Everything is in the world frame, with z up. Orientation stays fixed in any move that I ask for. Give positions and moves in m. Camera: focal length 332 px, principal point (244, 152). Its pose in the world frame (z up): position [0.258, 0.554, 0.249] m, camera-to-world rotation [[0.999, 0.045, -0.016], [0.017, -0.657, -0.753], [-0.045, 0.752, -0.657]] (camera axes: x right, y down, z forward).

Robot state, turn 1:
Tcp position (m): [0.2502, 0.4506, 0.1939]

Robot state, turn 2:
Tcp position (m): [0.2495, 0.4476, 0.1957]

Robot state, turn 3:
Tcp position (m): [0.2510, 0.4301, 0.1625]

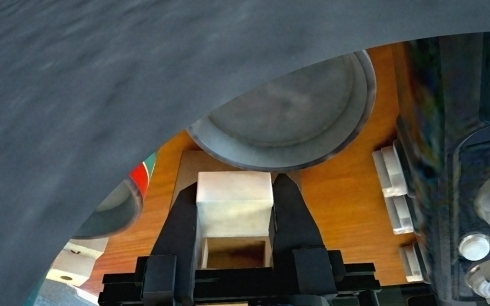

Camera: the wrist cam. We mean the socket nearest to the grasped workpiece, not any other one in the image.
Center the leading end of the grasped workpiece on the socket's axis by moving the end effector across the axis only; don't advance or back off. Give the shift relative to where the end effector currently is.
[0.0002, 0.0000, 0.0056]

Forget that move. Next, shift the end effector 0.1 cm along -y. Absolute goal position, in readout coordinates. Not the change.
[0.2510, 0.4291, 0.1625]
